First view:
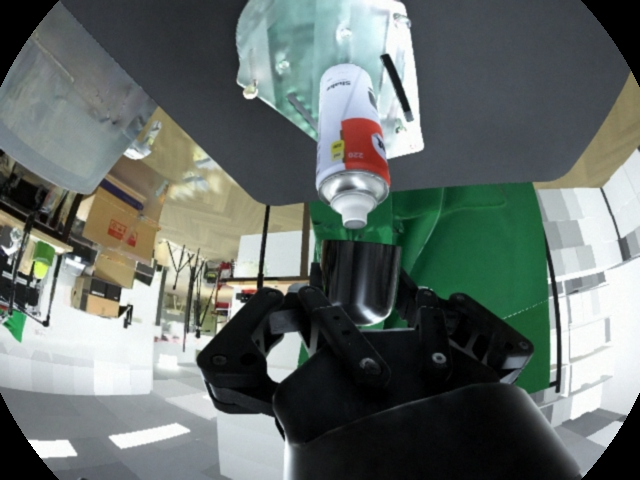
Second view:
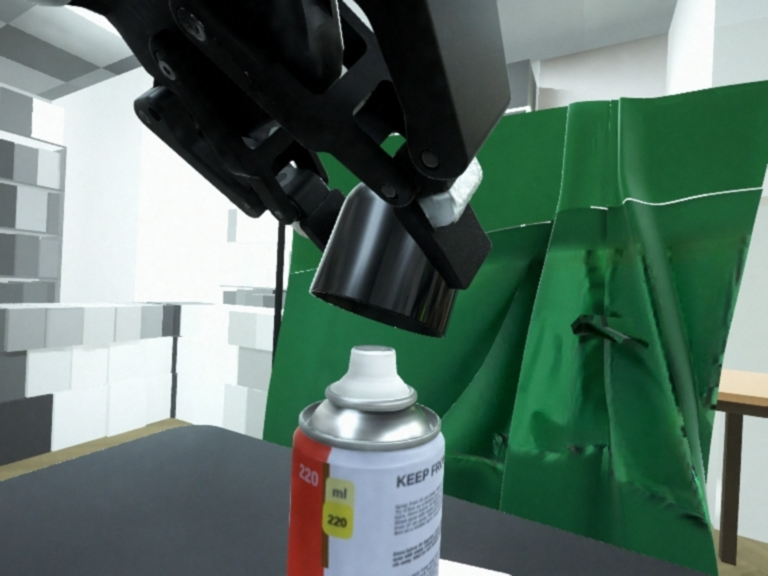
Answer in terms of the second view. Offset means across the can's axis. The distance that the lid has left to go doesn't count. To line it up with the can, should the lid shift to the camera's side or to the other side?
the camera's side
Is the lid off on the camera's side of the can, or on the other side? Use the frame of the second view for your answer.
the other side
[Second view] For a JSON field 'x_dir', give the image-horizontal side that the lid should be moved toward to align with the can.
left
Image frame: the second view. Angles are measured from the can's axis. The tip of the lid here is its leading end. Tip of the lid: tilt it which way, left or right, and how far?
16° to the right
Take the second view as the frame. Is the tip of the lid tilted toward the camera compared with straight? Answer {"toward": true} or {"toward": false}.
{"toward": true}
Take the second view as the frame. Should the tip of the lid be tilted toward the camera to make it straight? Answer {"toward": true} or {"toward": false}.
{"toward": false}
